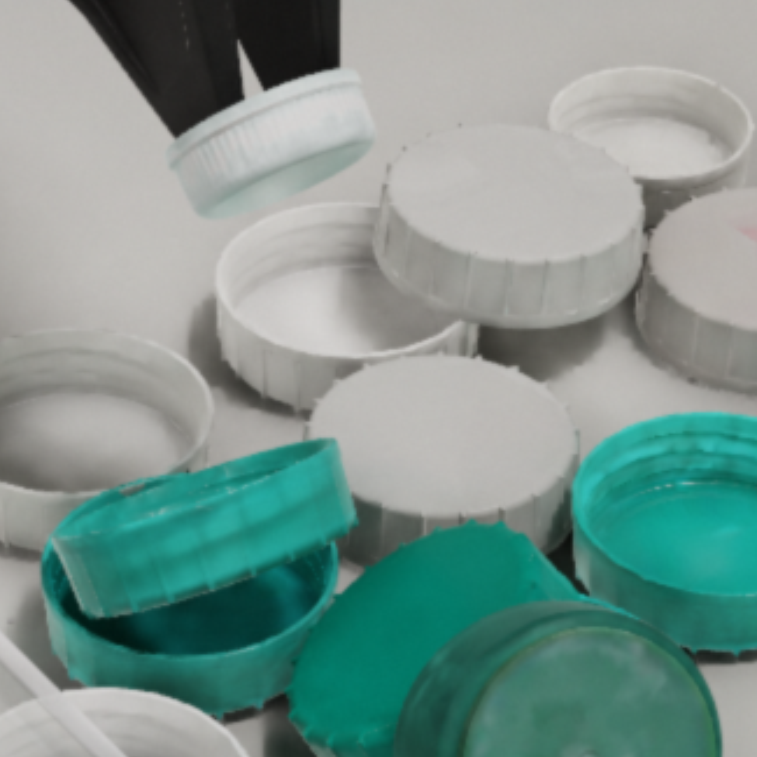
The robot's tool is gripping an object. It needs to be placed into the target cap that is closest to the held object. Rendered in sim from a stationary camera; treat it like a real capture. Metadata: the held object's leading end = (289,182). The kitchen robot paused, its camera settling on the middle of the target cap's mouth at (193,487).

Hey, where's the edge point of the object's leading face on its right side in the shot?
(381,143)
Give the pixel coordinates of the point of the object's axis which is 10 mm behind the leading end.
(259,114)
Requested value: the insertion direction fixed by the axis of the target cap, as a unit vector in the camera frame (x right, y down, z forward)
[0.33, 0.94, 0.09]
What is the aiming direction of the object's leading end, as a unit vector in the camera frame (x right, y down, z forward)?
[0.39, 0.92, -0.11]
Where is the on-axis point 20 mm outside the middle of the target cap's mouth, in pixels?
(145,347)
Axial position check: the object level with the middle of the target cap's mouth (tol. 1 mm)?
no
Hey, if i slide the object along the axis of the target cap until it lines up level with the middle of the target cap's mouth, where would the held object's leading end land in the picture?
(373,430)
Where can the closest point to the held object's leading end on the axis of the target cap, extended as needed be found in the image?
(109,243)
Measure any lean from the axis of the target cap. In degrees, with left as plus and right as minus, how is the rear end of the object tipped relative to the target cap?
+4°
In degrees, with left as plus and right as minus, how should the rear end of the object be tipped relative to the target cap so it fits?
-4°
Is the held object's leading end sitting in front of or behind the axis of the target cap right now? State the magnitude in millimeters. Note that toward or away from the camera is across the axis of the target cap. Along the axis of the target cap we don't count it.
Unclear from this view: somewhere between 8.0 mm in front and 6.0 mm behind. A closer look or another angle would help.
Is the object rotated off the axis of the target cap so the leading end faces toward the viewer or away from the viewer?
toward
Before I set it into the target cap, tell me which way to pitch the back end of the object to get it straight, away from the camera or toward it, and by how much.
Toward the camera by 11°
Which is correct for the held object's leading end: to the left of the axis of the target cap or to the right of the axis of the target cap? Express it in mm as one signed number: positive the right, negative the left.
+25.2
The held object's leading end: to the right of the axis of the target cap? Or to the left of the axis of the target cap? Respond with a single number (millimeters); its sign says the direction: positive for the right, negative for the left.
+25.2
